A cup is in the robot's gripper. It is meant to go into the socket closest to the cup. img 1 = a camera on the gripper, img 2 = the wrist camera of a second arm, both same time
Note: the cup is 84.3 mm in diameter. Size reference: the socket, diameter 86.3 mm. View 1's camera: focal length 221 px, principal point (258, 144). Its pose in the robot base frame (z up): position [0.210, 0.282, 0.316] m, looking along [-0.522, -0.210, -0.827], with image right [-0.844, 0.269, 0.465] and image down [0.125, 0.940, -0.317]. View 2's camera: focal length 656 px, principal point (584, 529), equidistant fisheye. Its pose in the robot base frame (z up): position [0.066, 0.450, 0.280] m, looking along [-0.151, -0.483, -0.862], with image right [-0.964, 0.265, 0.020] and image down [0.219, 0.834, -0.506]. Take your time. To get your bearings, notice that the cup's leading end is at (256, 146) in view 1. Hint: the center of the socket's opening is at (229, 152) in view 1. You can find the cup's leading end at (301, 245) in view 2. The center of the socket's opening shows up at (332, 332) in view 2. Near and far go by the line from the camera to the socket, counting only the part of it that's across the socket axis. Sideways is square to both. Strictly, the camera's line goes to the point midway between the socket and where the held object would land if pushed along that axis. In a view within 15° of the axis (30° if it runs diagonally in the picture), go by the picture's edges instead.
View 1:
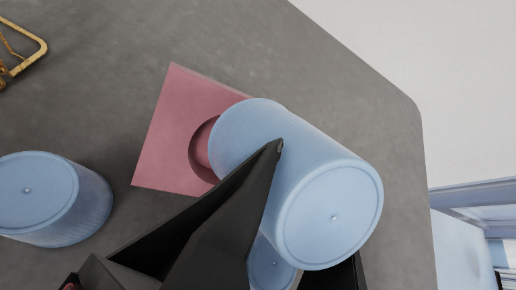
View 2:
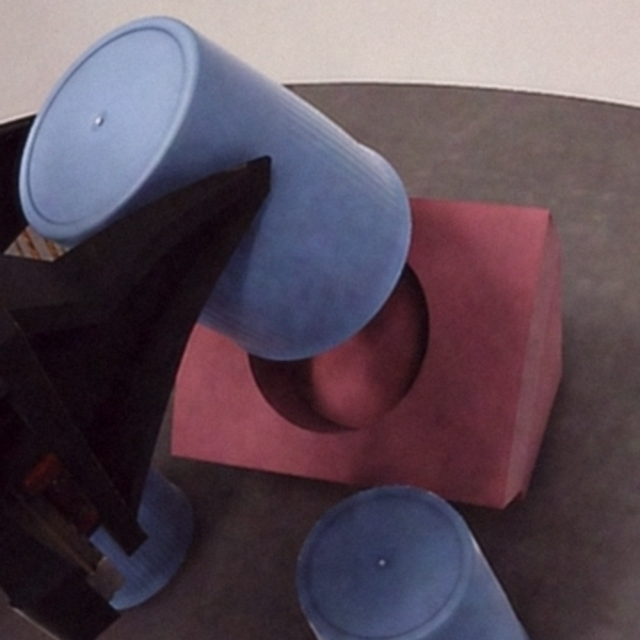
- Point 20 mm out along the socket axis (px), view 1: (233, 160)
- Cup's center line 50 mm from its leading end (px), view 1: (279, 168)
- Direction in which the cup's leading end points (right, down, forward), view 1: [-0.33, -0.29, 0.90]
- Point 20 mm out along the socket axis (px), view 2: (312, 328)
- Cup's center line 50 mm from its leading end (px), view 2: (226, 199)
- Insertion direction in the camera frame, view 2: [0.04, -0.20, 0.98]
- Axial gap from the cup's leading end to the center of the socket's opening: 45.9 mm
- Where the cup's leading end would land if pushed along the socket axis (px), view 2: (349, 267)
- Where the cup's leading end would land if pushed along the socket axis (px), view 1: (242, 129)
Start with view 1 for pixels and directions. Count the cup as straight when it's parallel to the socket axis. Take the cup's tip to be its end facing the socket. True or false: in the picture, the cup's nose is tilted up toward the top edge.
False
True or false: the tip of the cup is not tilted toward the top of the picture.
True
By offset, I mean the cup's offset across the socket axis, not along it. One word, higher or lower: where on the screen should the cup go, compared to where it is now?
lower
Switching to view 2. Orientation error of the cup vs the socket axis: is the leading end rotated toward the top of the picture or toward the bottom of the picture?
Down
